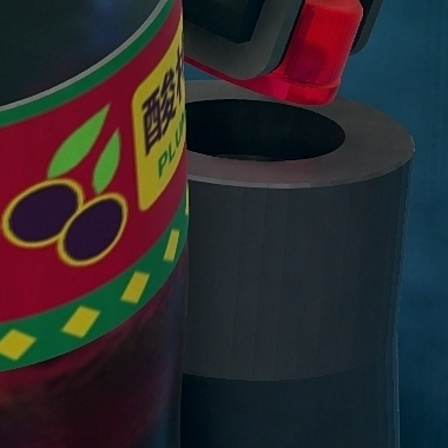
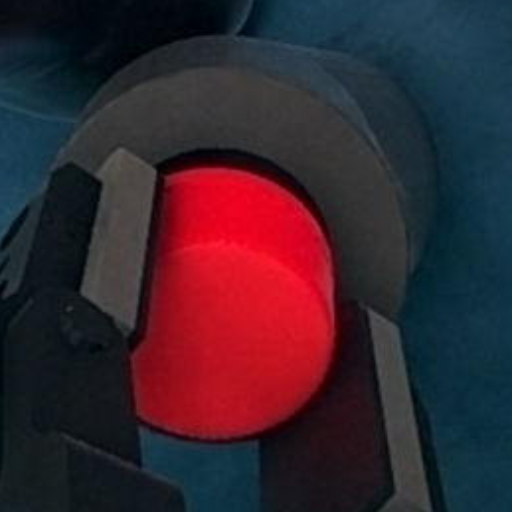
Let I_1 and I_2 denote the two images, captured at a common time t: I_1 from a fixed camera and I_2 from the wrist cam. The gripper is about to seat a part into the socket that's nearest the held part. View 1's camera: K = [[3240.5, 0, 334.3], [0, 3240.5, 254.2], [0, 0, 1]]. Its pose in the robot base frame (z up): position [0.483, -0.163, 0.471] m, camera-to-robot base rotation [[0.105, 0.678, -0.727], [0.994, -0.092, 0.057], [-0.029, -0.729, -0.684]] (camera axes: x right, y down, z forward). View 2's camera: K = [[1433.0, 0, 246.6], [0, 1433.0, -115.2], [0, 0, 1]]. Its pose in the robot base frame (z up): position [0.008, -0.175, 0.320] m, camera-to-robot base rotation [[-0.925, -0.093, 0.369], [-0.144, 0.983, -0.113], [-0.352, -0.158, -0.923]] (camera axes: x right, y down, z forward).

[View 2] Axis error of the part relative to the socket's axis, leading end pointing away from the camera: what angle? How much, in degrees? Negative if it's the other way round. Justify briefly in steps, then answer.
Leading end at [216, 269]
10 mm back along its center line: [213, 313]
If it were straight, that would be at [214, 293]
The difference has a component of 21.2 px further from the camera
At about 7.72 px/mm, that's 21.2 / 7.72 = 2.7 mm
Its rear end leans asin(2.7 / 10) = 16° that way, so its leading end points nearer to the camera
So: -16
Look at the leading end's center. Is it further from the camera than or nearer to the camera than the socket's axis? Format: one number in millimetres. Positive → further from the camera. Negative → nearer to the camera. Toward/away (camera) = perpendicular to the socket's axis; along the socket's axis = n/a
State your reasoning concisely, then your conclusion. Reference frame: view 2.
View 2: leading end at [216, 269], socket at [219, 258]
View 1: leading end at [244, 66], socket at [249, 129]
Let g be the gap along the axis, d the offset away from view 2's camera, and s the offset to the right in view 2
s ≈ -0.4 mm
In view 2 it looks 1.5 mm out along the axis: 0.29 g + 0.96 d = 1.5
In view 1 it looks 10.1 mm out along the axis: 0.95 g + 0.06 d + 0.3 s = 10.1
Solving: g = 10.9 mm, d = -1.7 mm
So: -1.7
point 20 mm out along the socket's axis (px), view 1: [258, 11]
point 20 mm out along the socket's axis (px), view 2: [217, 304]
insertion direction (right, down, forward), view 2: [-0.01, -0.04, 1.00]
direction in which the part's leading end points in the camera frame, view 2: [0.02, -0.31, 0.95]
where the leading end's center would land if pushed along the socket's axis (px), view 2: [217, 246]
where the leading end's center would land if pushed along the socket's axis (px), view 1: [239, 129]
